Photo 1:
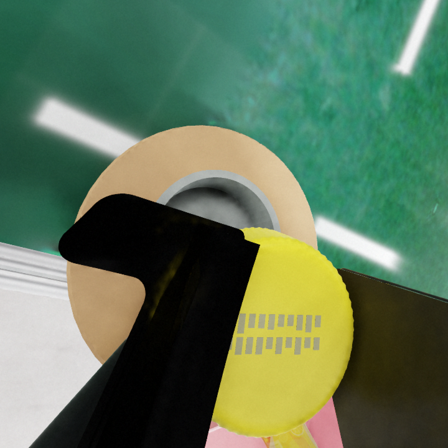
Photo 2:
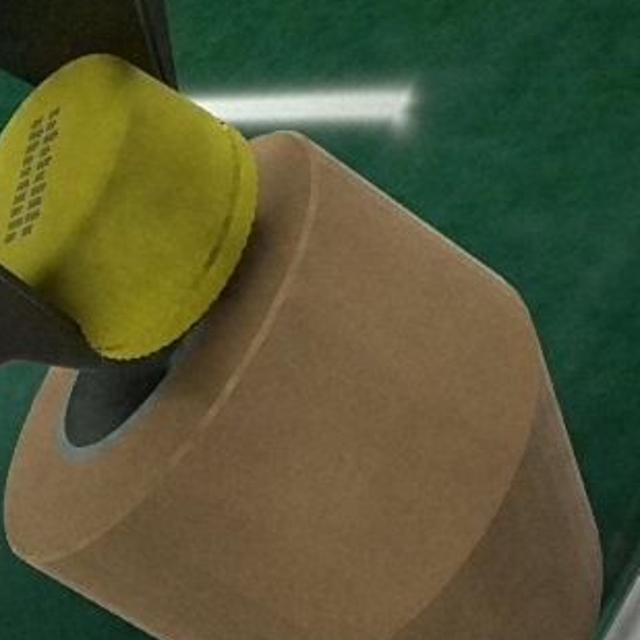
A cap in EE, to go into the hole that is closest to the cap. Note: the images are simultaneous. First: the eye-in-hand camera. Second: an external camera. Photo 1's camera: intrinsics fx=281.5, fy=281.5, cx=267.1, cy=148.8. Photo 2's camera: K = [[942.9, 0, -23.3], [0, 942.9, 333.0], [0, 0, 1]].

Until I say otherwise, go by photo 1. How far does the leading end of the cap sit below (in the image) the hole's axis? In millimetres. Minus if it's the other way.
13.4

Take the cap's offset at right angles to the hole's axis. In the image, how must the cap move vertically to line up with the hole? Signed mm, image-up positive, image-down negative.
+13.4 mm

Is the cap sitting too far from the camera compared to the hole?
Yes

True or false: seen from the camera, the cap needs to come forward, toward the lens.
True

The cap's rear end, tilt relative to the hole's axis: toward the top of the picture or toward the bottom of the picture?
Down

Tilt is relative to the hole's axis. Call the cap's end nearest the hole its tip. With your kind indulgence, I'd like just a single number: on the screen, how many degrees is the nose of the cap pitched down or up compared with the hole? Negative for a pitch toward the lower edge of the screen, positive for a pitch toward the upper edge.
+12°

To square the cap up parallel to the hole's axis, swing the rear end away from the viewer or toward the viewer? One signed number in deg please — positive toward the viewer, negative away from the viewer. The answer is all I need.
-15

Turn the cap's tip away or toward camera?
toward
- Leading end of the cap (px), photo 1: (252, 297)
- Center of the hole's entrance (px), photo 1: (220, 239)
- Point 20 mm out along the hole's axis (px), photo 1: (256, 230)
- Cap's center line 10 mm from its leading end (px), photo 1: (262, 313)
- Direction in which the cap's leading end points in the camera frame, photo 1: [-0.26, 0.18, 0.95]
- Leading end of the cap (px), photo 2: (158, 239)
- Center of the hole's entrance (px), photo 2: (137, 338)
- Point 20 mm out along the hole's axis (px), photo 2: (14, 258)
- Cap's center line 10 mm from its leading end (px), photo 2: (97, 206)
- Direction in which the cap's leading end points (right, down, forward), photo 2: [0.82, 0.35, 0.45]
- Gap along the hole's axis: 7.5 mm
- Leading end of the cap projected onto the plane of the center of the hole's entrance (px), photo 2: (206, 272)
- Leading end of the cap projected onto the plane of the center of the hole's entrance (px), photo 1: (238, 295)

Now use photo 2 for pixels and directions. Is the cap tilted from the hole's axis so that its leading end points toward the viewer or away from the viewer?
Away

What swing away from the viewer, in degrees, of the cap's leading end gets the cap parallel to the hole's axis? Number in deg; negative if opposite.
-18
